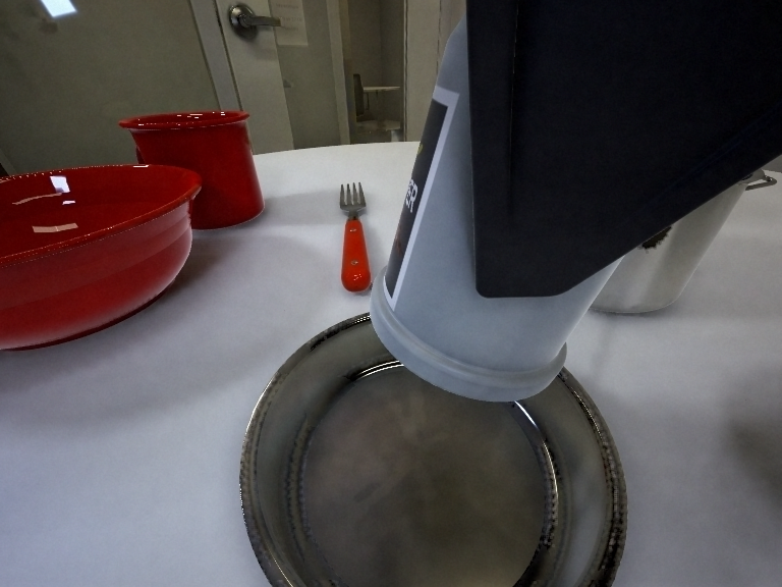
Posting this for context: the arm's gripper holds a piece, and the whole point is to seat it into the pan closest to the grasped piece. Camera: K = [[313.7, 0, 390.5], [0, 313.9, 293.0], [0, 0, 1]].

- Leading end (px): [460, 322]
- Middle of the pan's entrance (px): [423, 409]
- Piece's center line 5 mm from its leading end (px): [467, 307]
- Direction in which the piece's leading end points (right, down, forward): [-0.19, 0.78, 0.60]
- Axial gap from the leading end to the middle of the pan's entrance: 27 mm
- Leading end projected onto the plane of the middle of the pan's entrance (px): [451, 392]
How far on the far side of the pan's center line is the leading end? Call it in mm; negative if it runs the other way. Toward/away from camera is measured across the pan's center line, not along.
+7
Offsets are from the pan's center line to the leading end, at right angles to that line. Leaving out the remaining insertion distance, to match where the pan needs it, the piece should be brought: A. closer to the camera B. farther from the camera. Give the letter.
A
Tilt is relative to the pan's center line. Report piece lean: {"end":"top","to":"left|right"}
{"end":"top","to":"right"}
